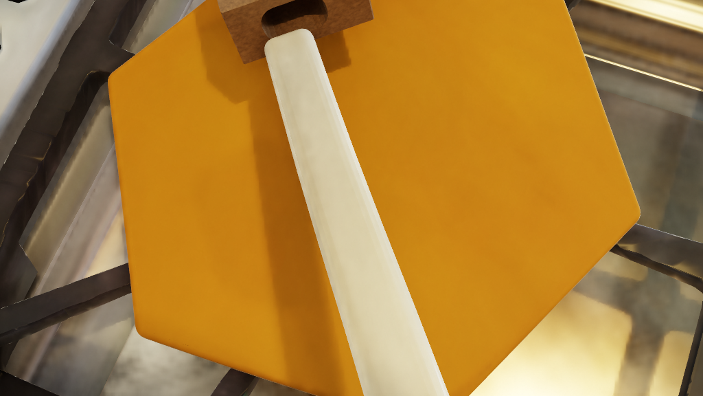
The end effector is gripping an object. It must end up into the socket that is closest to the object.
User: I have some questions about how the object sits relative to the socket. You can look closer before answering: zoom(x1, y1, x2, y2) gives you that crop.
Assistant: zoom(160, 0, 430, 270)
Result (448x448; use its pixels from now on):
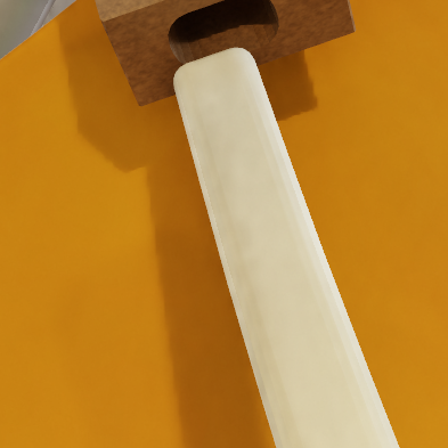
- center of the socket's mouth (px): (224, 30)
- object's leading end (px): (212, 66)
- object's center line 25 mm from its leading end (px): (239, 149)
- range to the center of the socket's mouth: 24.7 cm
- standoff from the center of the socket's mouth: 5 mm
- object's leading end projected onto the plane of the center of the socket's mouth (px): (205, 46)
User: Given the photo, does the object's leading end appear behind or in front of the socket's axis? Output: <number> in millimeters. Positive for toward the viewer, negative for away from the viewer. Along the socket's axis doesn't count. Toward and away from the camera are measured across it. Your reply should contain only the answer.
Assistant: -2
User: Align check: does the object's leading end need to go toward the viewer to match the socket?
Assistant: yes
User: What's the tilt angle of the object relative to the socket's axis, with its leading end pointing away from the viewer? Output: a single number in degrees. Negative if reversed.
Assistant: +10.1
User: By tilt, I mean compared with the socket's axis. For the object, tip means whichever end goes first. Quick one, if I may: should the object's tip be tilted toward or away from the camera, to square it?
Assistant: Toward
